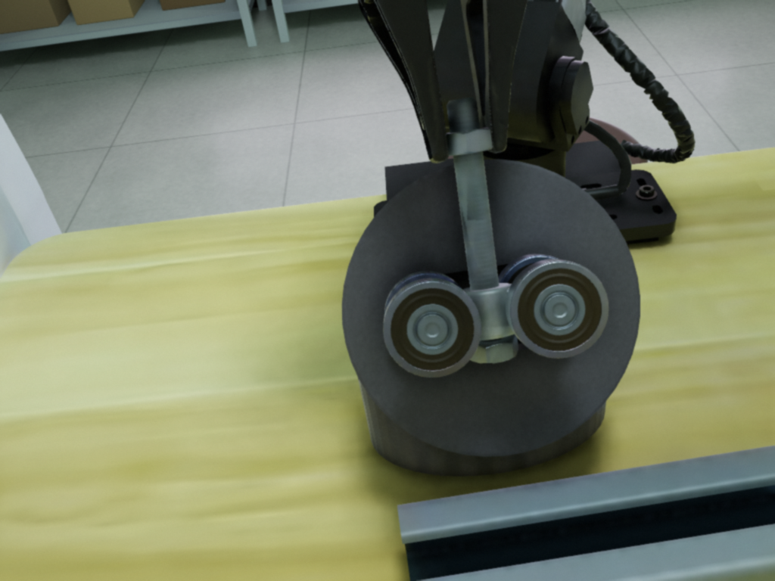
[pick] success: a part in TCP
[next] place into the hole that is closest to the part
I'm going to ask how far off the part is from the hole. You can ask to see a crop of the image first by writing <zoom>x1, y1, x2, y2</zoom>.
<zoom>370, 130, 720, 480</zoom>
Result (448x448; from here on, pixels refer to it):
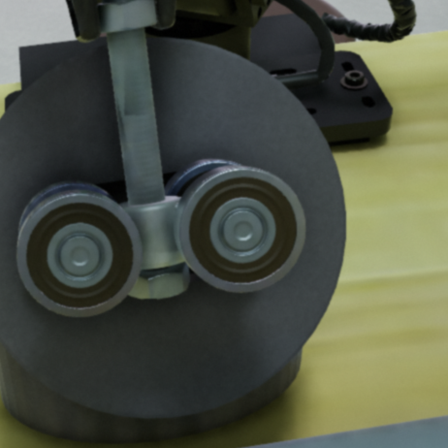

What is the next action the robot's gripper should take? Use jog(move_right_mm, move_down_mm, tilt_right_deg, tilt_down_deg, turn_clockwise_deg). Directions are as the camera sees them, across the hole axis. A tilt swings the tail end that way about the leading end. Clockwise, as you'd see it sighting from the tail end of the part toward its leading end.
jog(4.9, 2.9, 1, -1, 0)
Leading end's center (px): [141, 223]
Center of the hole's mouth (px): [155, 231]
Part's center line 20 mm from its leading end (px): [149, 230]
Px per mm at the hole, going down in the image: 3.0
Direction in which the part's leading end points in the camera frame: [0.01, -0.10, 0.99]
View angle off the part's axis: 10 degrees
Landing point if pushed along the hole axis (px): [141, 222]
